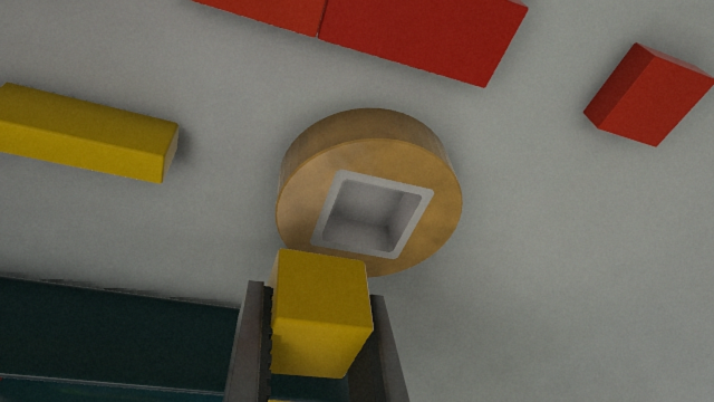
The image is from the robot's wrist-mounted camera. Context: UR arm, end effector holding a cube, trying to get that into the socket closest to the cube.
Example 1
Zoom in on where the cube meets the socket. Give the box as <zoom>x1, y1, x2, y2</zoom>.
<zoom>130, 32, 500, 402</zoom>
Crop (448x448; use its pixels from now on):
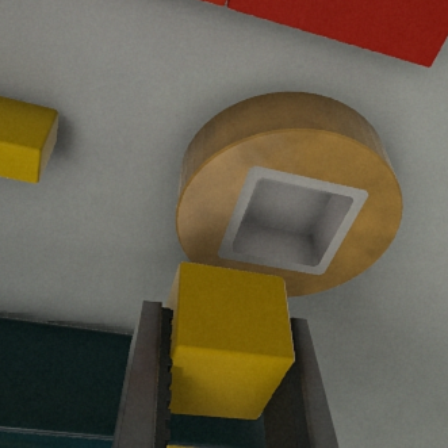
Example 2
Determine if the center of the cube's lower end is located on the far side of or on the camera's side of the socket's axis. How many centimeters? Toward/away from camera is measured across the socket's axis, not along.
far side, 0.05 cm
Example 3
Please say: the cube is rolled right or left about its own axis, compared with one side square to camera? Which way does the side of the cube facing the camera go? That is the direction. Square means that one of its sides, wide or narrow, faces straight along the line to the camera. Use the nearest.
right
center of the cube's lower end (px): (219, 301)
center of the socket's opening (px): (290, 225)
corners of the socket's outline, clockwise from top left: (258, 176), (355, 198), (317, 267), (229, 251)
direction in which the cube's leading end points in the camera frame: [-0.09, -0.66, 0.74]
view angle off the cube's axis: 52 degrees
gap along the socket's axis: 2.83 cm
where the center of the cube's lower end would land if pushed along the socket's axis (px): (219, 231)
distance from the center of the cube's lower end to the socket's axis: 2.28 cm
